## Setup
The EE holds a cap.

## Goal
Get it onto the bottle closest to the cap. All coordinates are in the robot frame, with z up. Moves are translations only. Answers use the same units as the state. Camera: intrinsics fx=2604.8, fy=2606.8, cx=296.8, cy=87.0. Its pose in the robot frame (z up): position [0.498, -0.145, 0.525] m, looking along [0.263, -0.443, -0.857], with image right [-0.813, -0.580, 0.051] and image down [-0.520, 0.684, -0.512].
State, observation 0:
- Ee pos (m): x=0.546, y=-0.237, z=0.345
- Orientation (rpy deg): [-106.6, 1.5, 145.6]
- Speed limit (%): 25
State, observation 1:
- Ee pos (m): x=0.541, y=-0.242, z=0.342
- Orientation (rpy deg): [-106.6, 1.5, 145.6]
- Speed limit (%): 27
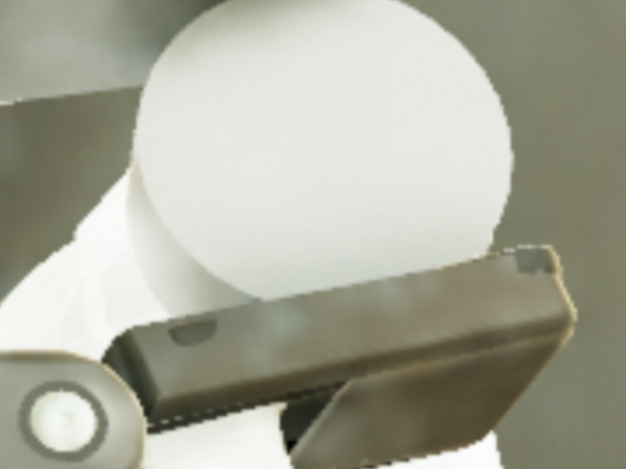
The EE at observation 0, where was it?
x=0.546, y=-0.237, z=0.345
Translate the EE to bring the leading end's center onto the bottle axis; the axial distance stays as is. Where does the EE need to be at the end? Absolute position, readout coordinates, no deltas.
x=0.544, y=-0.235, z=0.342
